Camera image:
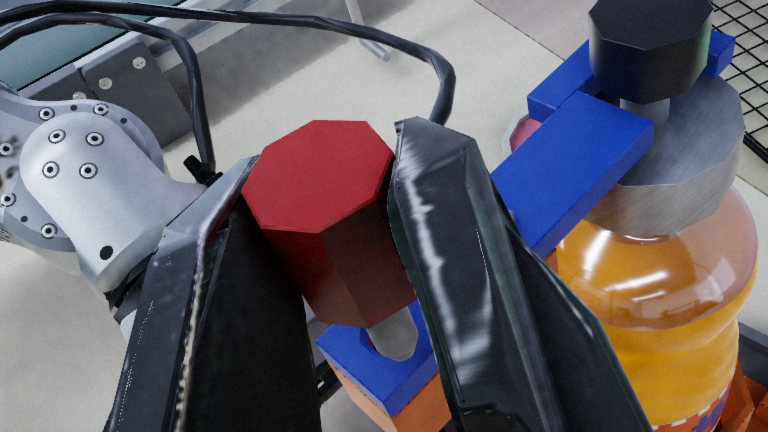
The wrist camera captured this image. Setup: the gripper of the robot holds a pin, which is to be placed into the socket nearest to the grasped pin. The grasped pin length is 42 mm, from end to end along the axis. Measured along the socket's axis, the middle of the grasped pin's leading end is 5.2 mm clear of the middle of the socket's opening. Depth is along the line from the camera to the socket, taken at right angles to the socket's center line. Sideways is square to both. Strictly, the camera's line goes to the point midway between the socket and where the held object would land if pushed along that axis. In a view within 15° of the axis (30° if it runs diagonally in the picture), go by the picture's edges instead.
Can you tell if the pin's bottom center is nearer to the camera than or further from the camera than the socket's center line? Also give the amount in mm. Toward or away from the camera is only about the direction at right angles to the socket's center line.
8 mm nearer

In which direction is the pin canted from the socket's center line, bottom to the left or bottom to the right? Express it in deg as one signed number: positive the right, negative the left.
1

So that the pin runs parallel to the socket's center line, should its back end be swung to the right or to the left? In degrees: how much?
1° right

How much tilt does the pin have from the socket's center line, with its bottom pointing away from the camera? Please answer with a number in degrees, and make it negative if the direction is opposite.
-1

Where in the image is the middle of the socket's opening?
(388, 329)

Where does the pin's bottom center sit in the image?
(402, 350)

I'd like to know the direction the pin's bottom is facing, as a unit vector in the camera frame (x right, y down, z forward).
[0.26, 0.63, 0.73]

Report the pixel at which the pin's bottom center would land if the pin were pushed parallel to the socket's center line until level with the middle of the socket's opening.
(409, 365)

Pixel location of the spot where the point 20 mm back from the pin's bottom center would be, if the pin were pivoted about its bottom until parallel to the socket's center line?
(370, 280)

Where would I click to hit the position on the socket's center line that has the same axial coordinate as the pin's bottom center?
(381, 313)

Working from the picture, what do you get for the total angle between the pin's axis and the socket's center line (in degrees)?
1
